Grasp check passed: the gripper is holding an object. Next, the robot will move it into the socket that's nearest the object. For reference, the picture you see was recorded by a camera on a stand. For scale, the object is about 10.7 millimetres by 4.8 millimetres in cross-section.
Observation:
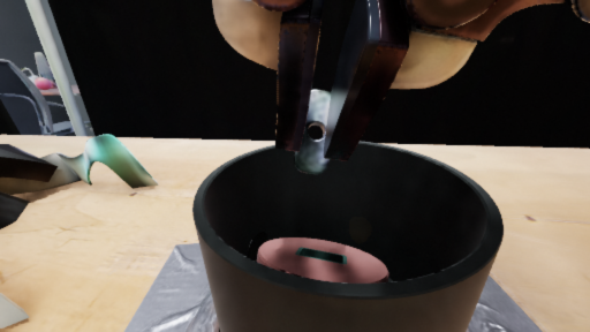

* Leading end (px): [309, 173]
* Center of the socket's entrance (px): [321, 255]
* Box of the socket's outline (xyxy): [298, 247, 343, 263]
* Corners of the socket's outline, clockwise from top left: [302, 247], [343, 255], [342, 263], [298, 254]
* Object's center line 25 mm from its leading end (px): [320, 94]
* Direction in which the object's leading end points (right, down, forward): [-0.14, 0.99, -0.06]
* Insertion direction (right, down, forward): [-0.13, 0.99, -0.04]
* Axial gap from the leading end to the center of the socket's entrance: 26.2 mm
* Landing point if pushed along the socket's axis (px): [298, 258]
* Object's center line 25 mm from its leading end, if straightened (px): [319, 94]
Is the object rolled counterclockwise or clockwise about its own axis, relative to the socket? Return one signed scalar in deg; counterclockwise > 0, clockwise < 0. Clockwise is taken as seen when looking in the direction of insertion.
12
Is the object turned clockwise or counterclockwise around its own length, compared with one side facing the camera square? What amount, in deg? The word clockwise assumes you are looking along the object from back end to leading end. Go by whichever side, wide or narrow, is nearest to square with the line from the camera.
Counterclockwise, 4°
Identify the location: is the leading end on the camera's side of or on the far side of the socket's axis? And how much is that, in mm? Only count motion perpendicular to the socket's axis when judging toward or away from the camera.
Camera's side, 7.3 mm
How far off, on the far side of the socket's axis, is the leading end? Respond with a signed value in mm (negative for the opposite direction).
-7.3
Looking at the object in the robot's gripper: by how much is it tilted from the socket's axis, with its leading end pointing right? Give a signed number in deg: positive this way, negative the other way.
-1
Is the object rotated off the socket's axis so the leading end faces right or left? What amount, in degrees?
Left, 1°
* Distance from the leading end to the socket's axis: 10.1 mm
